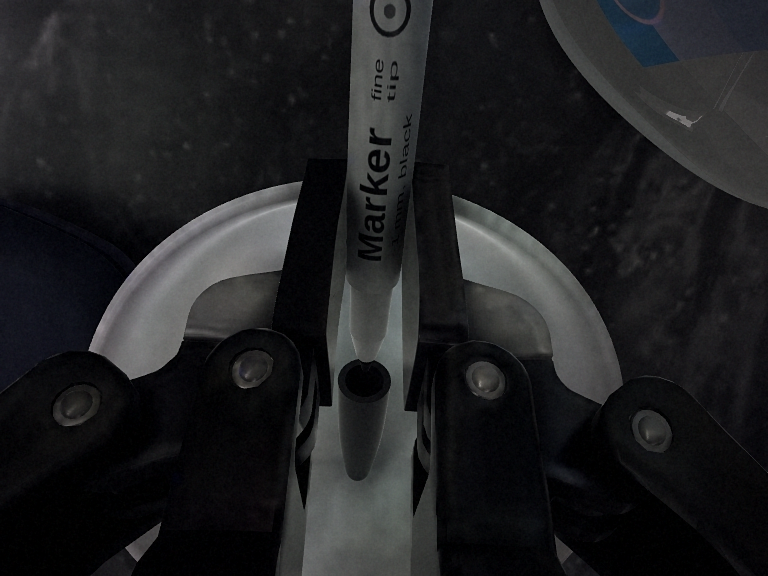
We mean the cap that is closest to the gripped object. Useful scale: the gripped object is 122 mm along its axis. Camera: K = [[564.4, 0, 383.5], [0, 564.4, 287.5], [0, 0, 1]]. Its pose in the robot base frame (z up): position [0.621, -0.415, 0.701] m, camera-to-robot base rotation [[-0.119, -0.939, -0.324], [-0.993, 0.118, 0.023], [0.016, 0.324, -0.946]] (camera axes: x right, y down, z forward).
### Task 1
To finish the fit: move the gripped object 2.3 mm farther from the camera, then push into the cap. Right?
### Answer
No. That move goes the wrong way. Swing the gripped object's tail end 2° farther from the camera, pivoting on its leading end. Move the gripped object 2.3 mm closer to the camera. Then guide it straight in.

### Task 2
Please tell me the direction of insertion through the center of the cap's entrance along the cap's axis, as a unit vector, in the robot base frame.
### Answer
[-0.87, 0.16, -0.46]

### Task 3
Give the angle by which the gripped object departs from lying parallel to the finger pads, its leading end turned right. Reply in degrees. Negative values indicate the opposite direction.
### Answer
-1

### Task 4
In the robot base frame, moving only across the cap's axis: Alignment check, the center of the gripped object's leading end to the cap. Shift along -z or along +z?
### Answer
+z

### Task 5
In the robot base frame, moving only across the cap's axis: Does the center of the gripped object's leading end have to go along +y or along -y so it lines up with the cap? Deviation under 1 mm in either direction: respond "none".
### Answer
none

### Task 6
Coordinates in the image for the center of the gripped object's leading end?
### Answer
[365, 370]

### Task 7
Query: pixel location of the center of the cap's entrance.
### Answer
[364, 380]

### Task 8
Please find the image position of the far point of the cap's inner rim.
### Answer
[365, 364]

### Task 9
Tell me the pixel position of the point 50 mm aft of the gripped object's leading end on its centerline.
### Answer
[376, 215]

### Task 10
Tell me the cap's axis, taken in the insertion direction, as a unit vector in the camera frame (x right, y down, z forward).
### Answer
[-0.07, 0.69, 0.72]

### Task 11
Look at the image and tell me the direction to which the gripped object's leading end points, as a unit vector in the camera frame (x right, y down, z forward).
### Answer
[-0.07, 0.66, 0.75]

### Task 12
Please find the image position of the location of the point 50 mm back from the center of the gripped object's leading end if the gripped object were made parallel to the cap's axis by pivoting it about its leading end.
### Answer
[377, 209]

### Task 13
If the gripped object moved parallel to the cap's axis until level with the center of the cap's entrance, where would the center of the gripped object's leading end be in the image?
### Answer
[365, 372]
